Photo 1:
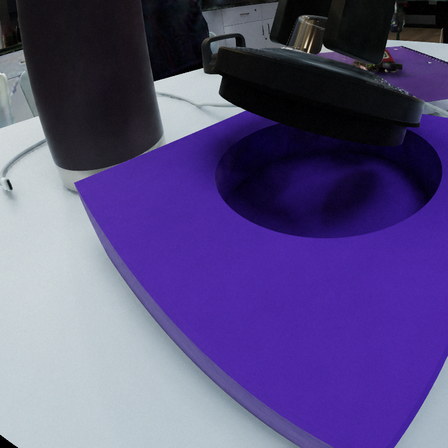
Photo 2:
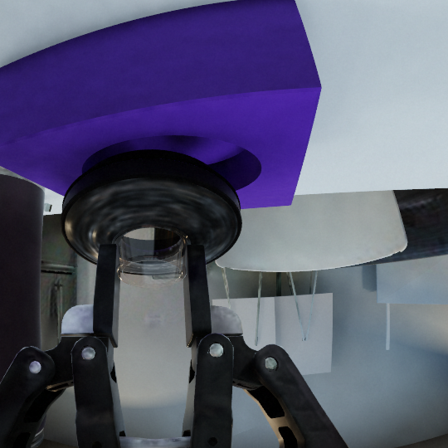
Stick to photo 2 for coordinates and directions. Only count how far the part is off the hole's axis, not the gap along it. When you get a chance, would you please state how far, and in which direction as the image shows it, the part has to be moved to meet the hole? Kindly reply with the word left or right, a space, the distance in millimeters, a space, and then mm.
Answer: right 9.4 mm
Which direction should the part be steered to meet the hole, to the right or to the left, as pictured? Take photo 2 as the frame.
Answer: It should be steered to the right.
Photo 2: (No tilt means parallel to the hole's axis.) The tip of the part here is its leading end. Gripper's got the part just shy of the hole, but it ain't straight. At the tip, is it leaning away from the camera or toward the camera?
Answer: Away
